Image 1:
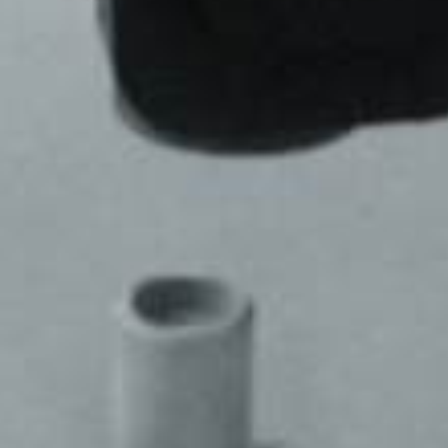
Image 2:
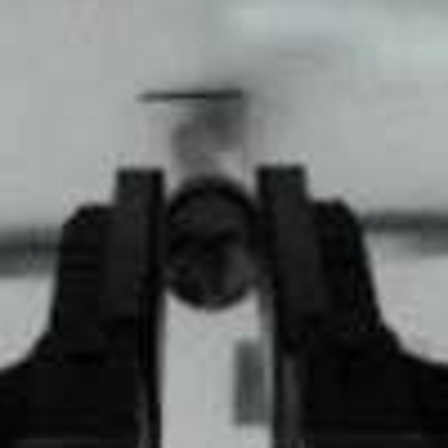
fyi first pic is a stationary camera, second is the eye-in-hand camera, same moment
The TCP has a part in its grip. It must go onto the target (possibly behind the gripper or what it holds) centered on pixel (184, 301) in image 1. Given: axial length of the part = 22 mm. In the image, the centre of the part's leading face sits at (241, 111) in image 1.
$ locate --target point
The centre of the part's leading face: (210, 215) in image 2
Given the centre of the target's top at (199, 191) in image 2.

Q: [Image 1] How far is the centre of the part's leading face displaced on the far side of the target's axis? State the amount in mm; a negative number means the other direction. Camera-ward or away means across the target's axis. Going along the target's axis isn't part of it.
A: -0.1
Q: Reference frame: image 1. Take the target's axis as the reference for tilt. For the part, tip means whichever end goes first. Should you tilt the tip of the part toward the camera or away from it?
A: away
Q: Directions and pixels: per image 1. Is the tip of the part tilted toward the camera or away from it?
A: toward
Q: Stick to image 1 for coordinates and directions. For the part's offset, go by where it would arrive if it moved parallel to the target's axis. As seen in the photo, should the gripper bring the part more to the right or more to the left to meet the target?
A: It should bring it more to the left.
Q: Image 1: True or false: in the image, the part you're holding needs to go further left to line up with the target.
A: True
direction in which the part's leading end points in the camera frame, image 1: [-0.01, 0.93, 0.37]
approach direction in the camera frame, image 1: [-0.02, 0.90, 0.43]
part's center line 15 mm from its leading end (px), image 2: (211, 272)
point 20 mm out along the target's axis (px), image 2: (210, 261)
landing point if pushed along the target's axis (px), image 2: (203, 173)
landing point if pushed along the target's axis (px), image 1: (237, 303)
